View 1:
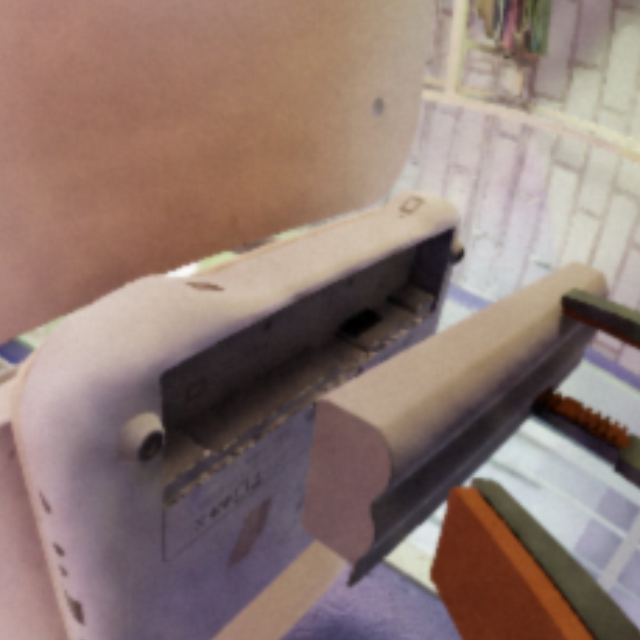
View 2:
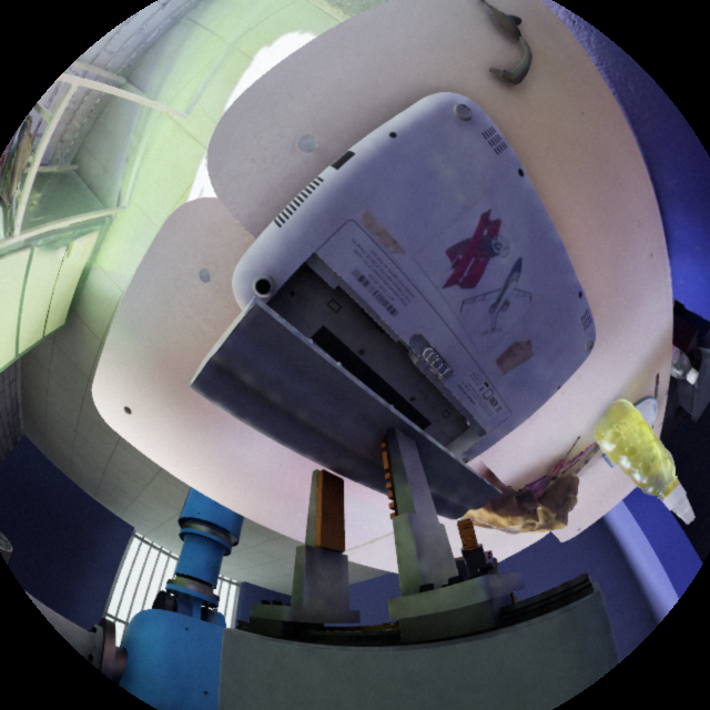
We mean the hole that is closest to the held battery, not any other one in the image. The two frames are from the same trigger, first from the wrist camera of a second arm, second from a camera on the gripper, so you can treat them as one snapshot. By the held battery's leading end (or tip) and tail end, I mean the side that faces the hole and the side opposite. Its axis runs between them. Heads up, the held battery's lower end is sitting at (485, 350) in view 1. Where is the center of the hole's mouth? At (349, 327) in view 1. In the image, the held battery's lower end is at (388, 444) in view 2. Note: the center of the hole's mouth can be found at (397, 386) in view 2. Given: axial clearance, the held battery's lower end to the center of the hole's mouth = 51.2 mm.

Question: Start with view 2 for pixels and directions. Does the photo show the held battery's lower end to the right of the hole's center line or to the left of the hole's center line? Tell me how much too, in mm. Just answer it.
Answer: 14.3 mm left
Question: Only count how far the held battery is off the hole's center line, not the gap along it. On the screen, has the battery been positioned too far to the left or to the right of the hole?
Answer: It has been positioned too far to the left.
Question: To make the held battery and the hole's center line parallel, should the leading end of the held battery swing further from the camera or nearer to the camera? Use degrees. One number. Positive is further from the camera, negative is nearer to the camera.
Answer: 7
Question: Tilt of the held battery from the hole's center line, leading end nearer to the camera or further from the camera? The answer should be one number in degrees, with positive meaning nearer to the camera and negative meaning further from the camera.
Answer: 7
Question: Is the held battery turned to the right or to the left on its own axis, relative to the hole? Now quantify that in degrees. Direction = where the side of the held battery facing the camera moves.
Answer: 1° right
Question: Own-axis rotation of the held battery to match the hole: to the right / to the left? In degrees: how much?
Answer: 1° left
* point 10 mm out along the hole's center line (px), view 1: (371, 337)
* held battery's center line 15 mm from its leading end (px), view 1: (521, 368)
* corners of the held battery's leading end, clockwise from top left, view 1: (316, 396), (572, 260), (552, 333), (299, 528)
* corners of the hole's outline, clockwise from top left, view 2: (314, 251), (488, 433), (443, 464), (257, 312)
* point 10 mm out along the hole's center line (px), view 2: (400, 395)
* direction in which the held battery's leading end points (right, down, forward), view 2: [-0.07, -0.57, 0.82]
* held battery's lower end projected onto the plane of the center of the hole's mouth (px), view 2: (377, 391)
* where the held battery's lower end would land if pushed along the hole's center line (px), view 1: (363, 294)
